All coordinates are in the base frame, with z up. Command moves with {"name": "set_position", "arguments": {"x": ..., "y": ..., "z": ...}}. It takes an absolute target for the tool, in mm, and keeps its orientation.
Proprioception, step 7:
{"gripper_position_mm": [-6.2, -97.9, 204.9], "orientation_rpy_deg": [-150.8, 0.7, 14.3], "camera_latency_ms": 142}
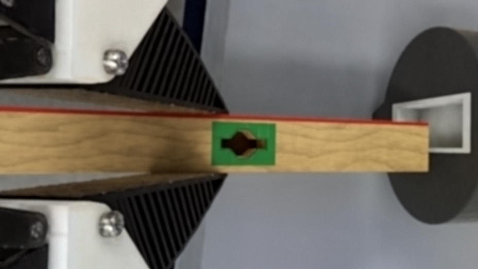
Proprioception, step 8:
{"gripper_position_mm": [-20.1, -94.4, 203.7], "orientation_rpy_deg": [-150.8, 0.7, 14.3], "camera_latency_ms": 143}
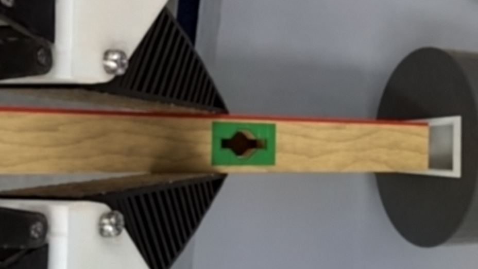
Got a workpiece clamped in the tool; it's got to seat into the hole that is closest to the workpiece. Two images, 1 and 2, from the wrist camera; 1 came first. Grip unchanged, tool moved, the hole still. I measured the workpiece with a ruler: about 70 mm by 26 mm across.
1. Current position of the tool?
[-20.1, -94.4, 203.7]
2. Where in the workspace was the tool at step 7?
[-6.2, -97.9, 204.9]
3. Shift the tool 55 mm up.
{"name": "set_position", "arguments": {"x": -20.1, "y": -94.4, "z": 258.7}}
